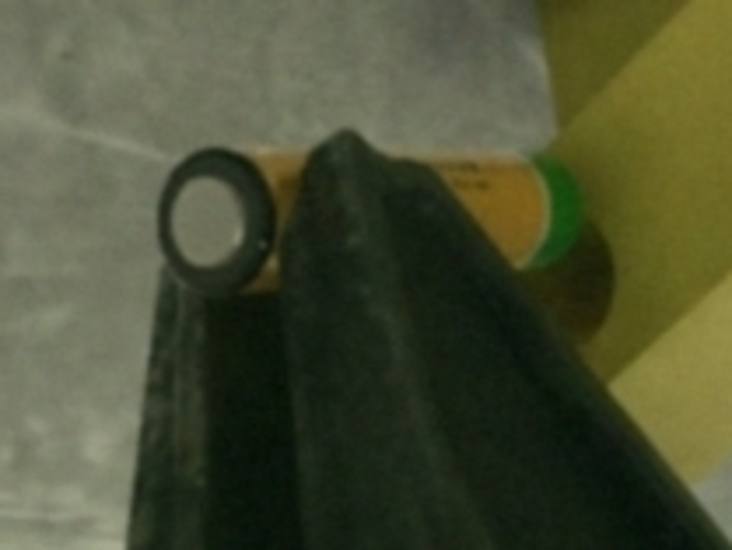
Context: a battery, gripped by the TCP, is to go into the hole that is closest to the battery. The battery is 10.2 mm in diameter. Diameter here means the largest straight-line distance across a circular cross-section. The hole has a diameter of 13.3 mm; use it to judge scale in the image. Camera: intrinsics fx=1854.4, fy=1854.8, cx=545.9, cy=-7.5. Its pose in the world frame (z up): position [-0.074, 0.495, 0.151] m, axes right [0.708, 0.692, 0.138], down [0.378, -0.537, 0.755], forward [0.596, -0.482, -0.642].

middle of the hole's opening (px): [555, 280]
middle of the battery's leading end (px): [541, 208]
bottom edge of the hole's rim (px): [551, 355]
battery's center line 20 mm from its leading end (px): [411, 213]
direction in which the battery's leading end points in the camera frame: [0.52, 0.08, 0.85]
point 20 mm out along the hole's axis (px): [400, 275]
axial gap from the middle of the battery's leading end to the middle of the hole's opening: 2.4 mm
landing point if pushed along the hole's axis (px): [558, 209]
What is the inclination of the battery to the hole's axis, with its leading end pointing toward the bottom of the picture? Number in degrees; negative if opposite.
-4
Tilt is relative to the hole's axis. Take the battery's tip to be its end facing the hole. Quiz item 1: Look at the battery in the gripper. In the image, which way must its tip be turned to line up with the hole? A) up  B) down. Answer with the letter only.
B
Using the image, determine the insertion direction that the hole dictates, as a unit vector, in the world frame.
[0.96, 0.00, -0.30]
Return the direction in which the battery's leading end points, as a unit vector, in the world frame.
[0.90, -0.10, -0.42]
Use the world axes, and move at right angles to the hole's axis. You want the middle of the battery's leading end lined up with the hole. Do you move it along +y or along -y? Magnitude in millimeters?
3.0 mm -y
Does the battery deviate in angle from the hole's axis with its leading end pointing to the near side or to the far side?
far side
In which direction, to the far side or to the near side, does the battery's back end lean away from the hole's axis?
near side
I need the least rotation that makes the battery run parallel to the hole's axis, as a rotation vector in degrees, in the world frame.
[2, -7, 5]
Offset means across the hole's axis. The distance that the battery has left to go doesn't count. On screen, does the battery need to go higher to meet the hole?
No
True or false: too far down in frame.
False
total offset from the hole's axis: 6.3 mm
